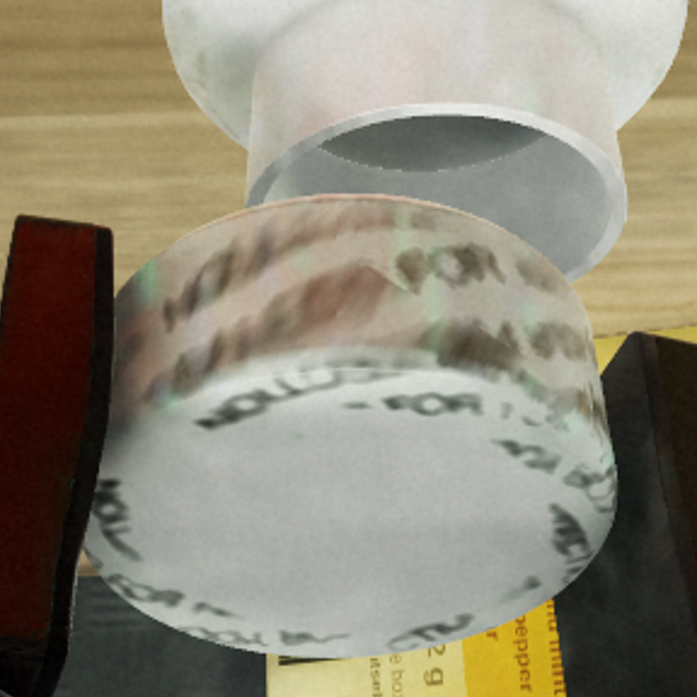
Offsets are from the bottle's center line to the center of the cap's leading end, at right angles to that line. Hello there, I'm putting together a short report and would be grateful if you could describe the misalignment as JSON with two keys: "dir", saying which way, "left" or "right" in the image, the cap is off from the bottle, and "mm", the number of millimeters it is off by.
{"dir": "left", "mm": 7}

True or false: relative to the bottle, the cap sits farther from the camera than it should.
True

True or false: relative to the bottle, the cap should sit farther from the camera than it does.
False

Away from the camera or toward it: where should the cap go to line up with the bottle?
Toward it

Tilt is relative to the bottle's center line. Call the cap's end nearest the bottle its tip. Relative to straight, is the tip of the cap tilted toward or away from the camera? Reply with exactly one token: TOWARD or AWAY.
AWAY
